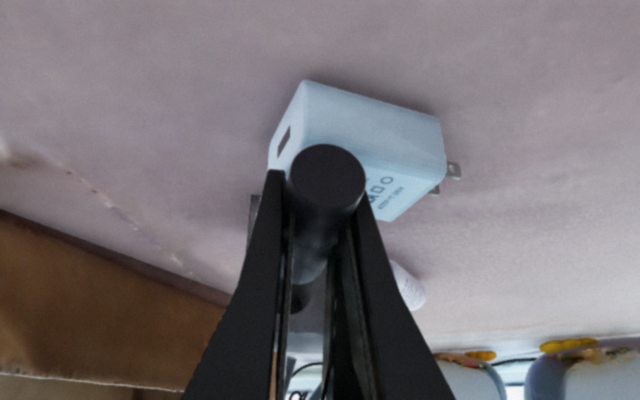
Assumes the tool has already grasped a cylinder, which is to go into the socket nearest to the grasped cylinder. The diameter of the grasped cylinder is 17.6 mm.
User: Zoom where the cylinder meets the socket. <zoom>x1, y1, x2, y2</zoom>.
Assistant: <zoom>190, 130, 460, 400</zoom>
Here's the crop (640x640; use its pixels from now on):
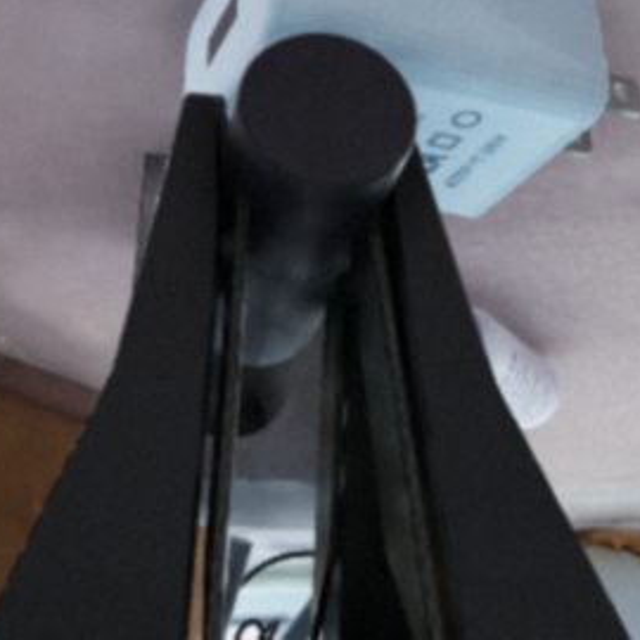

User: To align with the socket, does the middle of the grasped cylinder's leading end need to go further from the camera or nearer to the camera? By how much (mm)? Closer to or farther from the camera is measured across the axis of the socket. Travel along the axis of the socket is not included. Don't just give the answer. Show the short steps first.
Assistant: Leading end at (253, 305), socket at (228, 373)
Gap along the axis ≈ 34.7 mm
Pushed straight in, it lands at (225, 383)
Its miss has a component of 10.2 px nearer to the camera
Scale that way ≈ 5.89 px/mm
Offset = 10.2 / 5.89 = 1.7 mm
Final answer: 1.7 mm further

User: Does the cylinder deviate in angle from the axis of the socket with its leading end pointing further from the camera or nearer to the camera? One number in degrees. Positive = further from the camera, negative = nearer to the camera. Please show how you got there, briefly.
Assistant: Leading end at (253, 305)
50 mm back along its center line: (328, 108)
If it were straight, that would be at (322, 111)
The difference has a component of 4.5 px further from the camera
At about 8.74 px/mm, that's 4.5 / 8.74 = 0.5 mm
Its back end leans asin(0.5 / 50) = 1° that way, so its leading end points nearer to the camera
Final answer: -1

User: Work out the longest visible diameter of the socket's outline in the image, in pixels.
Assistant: 130

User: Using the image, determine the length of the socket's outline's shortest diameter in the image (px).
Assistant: 125

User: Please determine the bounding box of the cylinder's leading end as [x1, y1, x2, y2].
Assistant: [189, 246, 317, 367]

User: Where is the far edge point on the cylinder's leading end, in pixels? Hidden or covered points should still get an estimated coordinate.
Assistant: (273, 250)

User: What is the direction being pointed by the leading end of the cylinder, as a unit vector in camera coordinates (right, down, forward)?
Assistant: [-0.19, 0.49, 0.85]

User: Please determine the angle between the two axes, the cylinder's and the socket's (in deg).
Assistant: 1

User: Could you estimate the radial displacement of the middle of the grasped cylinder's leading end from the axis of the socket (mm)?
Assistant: 1.7
